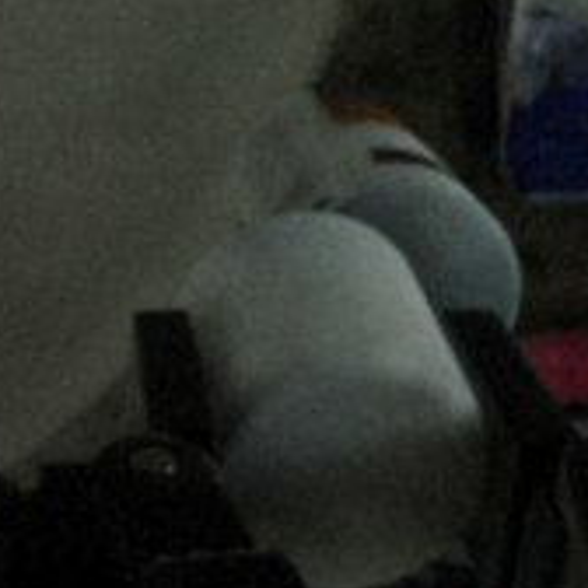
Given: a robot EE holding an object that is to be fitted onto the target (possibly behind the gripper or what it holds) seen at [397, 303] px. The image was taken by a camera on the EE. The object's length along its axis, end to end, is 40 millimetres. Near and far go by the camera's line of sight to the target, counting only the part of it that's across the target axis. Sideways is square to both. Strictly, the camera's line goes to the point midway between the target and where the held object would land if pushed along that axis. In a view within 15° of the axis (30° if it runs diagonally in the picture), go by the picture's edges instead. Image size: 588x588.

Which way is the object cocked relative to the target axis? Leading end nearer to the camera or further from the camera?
nearer
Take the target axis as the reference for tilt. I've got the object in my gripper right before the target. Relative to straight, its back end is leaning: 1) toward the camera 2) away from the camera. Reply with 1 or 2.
2
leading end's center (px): x=294, y=323
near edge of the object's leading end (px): x=245, y=221
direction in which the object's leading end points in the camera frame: [0.02, -0.48, 0.88]
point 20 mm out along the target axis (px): x=428, y=356
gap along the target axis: 4 mm
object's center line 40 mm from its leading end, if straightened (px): x=338, y=450
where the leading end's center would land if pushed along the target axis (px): x=291, y=313
